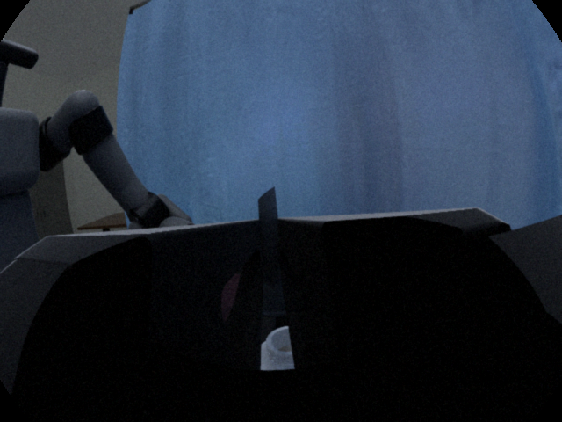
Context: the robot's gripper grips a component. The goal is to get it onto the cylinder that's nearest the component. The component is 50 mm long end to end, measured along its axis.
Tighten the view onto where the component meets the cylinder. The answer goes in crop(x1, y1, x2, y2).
crop(120, 132, 410, 422)
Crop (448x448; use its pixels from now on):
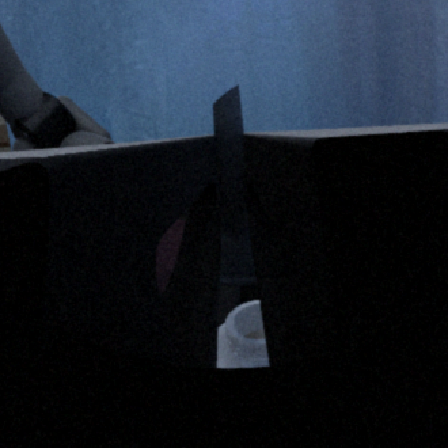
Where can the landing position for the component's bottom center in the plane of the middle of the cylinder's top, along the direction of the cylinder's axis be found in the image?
[248, 338]
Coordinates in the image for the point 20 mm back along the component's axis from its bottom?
[234, 199]
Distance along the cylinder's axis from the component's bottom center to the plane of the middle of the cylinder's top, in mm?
32 mm
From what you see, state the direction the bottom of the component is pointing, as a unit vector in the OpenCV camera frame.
[0.06, 0.98, 0.18]
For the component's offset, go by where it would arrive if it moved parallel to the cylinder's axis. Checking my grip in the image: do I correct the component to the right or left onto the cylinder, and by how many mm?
Right, 5 mm
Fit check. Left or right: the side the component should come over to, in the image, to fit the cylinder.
Right
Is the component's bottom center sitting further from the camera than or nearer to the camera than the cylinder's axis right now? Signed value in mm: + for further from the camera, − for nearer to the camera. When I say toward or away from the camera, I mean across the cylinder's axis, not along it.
-9
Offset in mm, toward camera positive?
9 mm
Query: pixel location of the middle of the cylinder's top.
[260, 320]
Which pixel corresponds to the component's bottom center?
[239, 263]
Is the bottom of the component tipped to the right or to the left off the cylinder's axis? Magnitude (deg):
left, 1°
